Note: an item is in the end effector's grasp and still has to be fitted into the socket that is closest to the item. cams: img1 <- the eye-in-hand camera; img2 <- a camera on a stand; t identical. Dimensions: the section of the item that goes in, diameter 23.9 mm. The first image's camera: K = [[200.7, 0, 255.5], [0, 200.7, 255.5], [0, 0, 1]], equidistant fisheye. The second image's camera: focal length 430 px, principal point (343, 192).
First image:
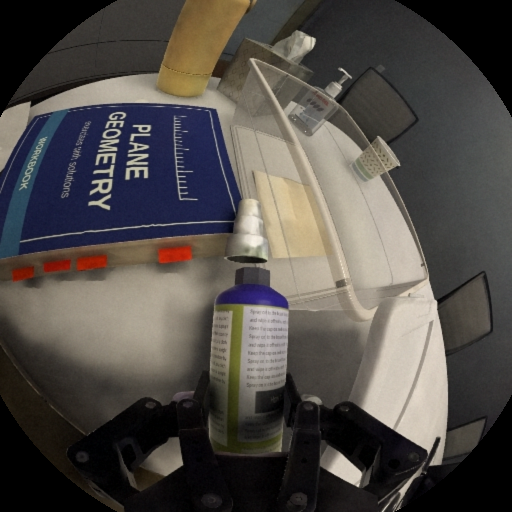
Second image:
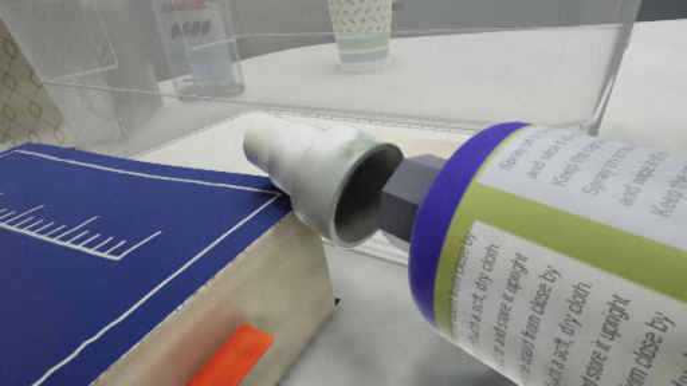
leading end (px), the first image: (253, 272)
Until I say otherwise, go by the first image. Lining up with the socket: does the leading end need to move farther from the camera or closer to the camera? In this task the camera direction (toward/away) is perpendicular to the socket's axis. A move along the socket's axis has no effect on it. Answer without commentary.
closer
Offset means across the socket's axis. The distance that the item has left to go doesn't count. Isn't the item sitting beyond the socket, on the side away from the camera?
Yes
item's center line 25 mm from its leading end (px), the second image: (497, 235)
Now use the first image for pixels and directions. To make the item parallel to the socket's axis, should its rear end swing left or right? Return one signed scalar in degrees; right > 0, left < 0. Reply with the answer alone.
0
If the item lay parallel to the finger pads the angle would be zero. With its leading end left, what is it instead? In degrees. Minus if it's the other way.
-1
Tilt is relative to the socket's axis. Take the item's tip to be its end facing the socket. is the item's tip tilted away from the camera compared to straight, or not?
yes
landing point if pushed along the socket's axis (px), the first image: (254, 261)
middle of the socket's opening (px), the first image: (245, 259)
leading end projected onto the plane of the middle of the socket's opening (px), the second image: (385, 187)
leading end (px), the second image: (410, 199)
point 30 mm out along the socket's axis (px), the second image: (471, 253)
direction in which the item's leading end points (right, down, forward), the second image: [-0.68, -0.31, 0.67]
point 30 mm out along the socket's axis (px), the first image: (242, 302)
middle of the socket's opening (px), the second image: (370, 197)
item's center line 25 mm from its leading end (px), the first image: (251, 307)
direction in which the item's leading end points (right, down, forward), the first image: [0.05, -0.93, 0.36]
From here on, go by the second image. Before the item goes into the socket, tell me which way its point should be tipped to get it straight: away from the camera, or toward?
Toward
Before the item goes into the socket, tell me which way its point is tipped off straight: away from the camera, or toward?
Away
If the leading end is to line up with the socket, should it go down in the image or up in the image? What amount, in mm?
4.4 mm down
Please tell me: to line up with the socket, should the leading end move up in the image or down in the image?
down
